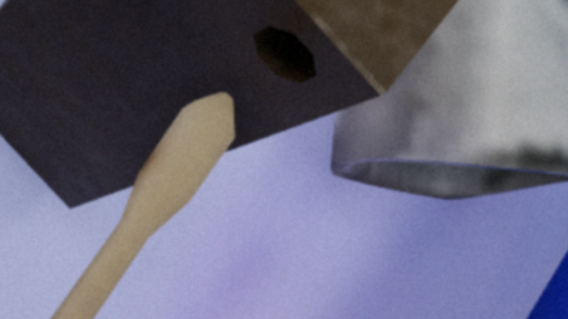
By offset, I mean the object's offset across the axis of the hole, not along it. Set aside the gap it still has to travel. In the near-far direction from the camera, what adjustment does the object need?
Move it nearer the camera.
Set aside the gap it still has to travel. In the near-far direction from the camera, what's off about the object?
It's too far from the camera.
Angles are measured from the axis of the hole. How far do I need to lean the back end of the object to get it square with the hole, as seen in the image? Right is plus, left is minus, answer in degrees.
-6°
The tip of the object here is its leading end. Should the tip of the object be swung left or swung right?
It should be swung right.
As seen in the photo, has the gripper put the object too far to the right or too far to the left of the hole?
It has put it too far to the left.
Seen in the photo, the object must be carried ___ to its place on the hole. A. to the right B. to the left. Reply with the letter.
A
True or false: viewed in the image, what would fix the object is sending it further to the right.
True
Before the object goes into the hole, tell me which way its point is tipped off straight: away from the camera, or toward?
Away
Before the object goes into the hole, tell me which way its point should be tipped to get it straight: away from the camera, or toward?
Toward
